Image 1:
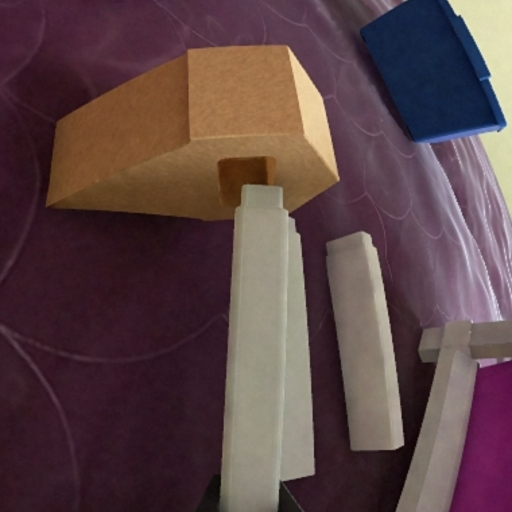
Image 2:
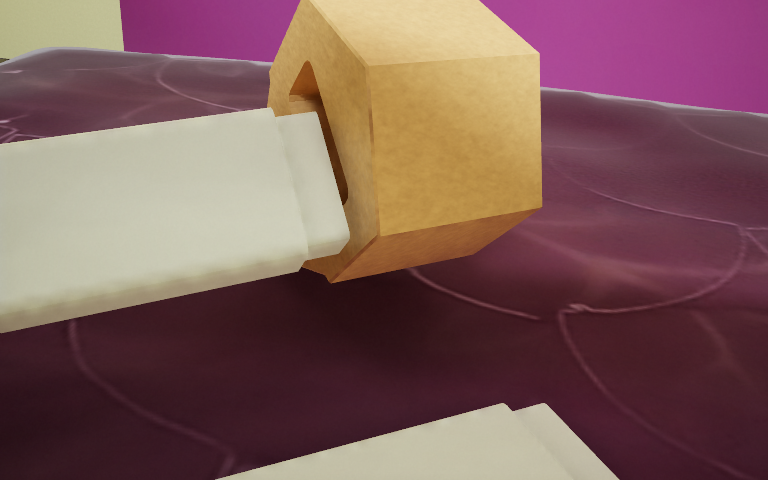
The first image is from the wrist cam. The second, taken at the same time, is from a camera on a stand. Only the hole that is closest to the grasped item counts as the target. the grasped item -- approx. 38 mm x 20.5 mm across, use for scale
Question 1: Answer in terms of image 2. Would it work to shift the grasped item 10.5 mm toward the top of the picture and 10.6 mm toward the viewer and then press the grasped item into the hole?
Not yet. That move goes the wrong way. Swing the grasped item's rear end 6 degrees toward the viewer, pivoting on its leading end. Shift the grasped item 10.5 mm toward the top of the picture and 10.6 mm away from the viewer. Then guide it straight in.
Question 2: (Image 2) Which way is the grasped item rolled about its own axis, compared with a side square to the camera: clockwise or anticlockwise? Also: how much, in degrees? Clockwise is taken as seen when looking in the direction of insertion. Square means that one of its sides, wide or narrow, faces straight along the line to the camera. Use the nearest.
18 degrees anticlockwise
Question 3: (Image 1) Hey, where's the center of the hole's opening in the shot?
(246, 183)
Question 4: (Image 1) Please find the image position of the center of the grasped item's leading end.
(259, 204)
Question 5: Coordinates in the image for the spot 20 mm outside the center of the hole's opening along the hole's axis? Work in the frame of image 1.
(250, 227)
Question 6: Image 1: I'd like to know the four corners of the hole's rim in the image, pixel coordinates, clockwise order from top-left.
(216, 158), (277, 155), (270, 204), (220, 207)
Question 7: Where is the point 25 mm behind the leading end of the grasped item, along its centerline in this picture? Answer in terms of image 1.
(258, 258)
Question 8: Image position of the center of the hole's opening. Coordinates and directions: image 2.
(316, 143)
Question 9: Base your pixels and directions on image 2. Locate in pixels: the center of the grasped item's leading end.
(326, 183)
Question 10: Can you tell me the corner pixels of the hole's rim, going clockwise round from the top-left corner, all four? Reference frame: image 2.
(308, 54), (350, 196), (324, 228), (286, 97)
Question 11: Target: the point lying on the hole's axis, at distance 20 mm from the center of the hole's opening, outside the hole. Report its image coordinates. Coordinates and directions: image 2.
(242, 152)
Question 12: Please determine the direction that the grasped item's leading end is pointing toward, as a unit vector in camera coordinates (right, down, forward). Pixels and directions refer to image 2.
[0.93, -0.19, 0.32]
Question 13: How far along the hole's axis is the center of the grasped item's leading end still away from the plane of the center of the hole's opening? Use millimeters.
3.0 mm
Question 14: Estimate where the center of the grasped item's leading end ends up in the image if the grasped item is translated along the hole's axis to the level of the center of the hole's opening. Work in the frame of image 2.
(337, 182)
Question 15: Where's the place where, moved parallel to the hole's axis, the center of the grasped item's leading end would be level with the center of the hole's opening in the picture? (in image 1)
(259, 199)
